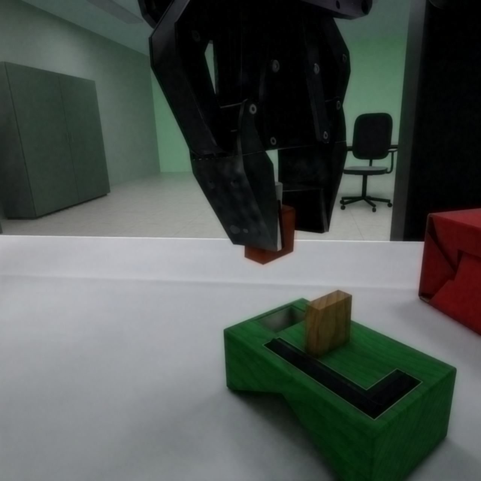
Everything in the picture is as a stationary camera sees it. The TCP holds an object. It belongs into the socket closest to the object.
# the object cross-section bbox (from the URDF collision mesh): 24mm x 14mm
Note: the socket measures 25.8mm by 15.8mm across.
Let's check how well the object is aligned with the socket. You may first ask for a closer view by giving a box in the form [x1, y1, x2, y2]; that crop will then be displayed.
[190, 190, 360, 360]
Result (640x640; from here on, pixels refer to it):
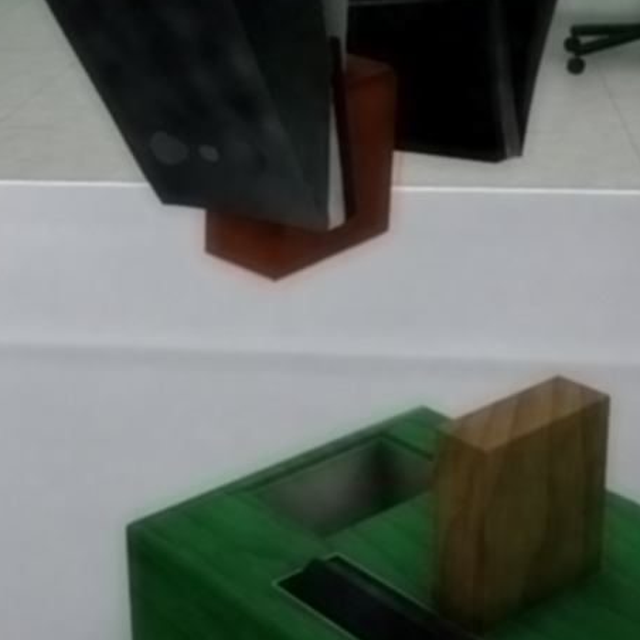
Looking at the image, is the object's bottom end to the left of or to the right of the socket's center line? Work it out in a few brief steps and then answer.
Leading end at (297, 249), socket at (354, 480)
Gap along the axis ≈ 36.5 mm
Pushed straight in, it lands at (301, 500)
Its miss has a component of 53.6 px to the left
Scale that way ≈ 7.24 px/mm
Offset = 53.6 / 7.24 = 7.4 mm
Answer: left
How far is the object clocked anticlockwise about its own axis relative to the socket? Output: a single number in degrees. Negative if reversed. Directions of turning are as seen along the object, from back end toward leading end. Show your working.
Across its leading end, its midline runs from (260, 234) to (335, 263)
Matched to the socket, that would run from (265, 233) to (331, 265)
So it's rolled about 8° anticlockwise
Answer: 8
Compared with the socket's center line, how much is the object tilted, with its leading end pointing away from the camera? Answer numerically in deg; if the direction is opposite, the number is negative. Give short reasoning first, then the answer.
If it were straight, the object would be seen about 71° from end-on
It's seen about 67° from end-on
Its back end leans 71 - 67 = 4° nearer to the camera, so its leading end points further from the camera
Answer: 4
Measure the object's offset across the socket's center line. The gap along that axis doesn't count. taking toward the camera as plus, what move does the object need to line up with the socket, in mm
-5.7 mm
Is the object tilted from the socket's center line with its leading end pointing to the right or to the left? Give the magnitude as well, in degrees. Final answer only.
3° left
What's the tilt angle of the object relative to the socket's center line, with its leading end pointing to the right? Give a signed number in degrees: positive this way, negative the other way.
-3
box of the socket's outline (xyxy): [243, 431, 464, 536]
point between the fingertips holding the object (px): (341, 178)
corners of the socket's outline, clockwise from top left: (243, 488), (381, 431), (464, 472), (323, 536)
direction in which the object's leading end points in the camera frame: [0.00, 0.93, 0.36]
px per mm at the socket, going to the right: 7.2
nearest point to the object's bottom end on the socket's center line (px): (353, 234)
